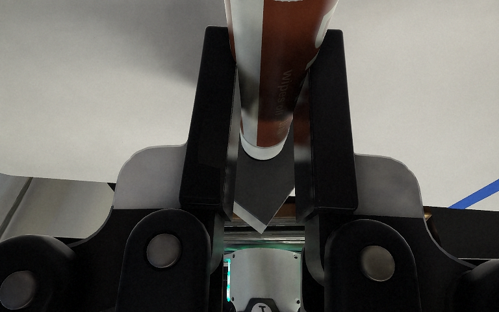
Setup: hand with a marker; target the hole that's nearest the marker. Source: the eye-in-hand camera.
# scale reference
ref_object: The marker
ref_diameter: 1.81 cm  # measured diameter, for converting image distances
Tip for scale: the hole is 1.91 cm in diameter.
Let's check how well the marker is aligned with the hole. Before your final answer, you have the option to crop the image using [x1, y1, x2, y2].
[150, 10, 360, 220]
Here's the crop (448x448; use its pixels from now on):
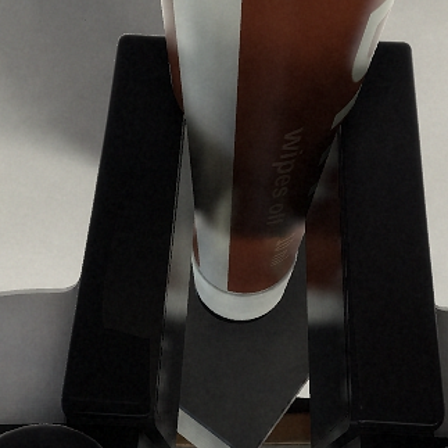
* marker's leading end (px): (240, 275)
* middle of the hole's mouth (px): (238, 282)
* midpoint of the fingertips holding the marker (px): (258, 106)
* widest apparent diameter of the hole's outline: 88 px
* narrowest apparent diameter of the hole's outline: 80 px
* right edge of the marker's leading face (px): (286, 280)
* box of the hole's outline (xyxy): [194, 243, 282, 323]
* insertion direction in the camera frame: [0.00, 0.34, 0.94]
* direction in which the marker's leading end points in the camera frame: [0.01, 0.24, 0.97]
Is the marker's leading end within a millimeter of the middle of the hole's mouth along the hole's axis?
no
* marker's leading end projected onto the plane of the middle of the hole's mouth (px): (238, 297)
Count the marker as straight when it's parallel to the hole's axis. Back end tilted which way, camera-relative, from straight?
Toward the camera.
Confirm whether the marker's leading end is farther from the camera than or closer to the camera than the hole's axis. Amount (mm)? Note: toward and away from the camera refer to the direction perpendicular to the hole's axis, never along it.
closer, 3.6 mm
